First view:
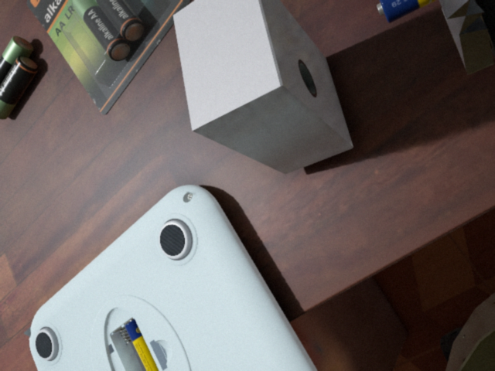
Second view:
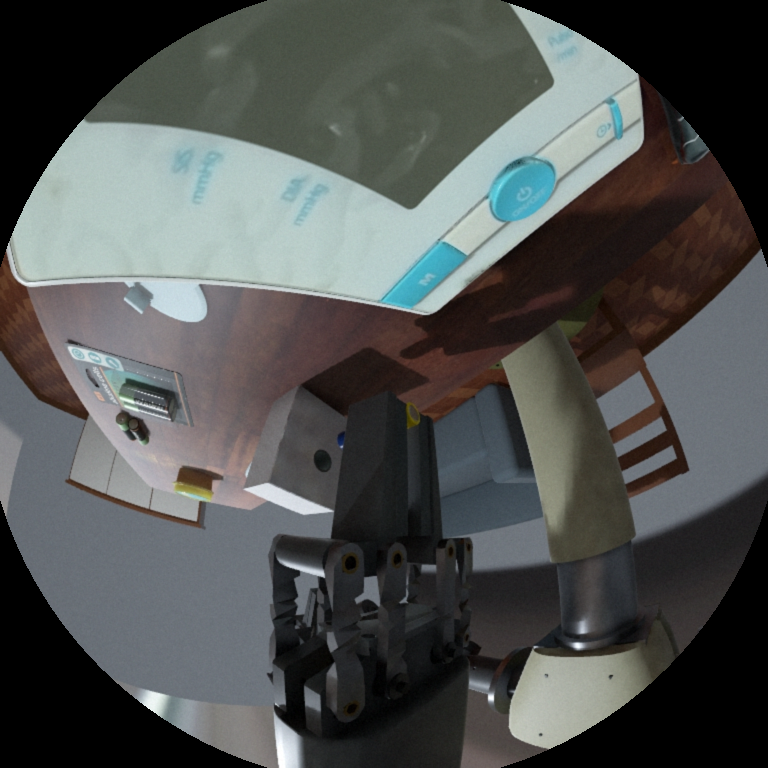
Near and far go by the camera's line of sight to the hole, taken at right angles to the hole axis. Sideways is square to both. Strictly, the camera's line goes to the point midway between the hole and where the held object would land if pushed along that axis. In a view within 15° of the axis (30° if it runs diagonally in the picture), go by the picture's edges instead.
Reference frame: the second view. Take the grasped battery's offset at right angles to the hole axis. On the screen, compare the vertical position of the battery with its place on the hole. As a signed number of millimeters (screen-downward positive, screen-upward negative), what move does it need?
+6 mm
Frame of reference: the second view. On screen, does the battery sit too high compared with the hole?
Yes
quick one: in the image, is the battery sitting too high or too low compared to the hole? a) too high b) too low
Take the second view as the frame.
a
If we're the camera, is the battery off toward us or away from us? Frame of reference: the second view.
toward us
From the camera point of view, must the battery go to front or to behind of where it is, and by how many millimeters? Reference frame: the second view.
To behind, 9 mm
